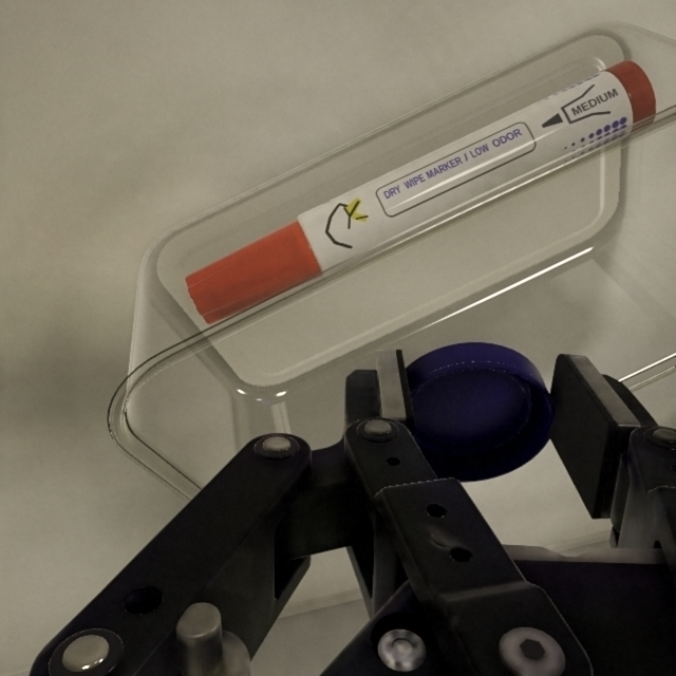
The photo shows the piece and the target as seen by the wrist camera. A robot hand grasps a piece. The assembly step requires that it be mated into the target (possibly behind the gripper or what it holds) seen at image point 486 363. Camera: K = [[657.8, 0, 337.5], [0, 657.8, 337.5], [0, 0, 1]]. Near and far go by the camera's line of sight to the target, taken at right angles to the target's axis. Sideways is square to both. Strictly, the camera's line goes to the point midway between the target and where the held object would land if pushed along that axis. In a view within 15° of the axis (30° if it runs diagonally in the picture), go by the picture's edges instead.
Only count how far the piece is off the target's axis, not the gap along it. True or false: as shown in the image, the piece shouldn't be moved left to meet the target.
True
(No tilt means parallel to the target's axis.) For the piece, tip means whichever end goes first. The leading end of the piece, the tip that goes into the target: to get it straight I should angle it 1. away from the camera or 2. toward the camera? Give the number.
2
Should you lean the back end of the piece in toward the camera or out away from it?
away
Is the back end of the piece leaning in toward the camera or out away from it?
toward
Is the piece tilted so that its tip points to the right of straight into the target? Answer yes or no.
yes
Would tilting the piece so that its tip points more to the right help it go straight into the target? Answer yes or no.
no
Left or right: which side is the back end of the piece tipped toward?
Left
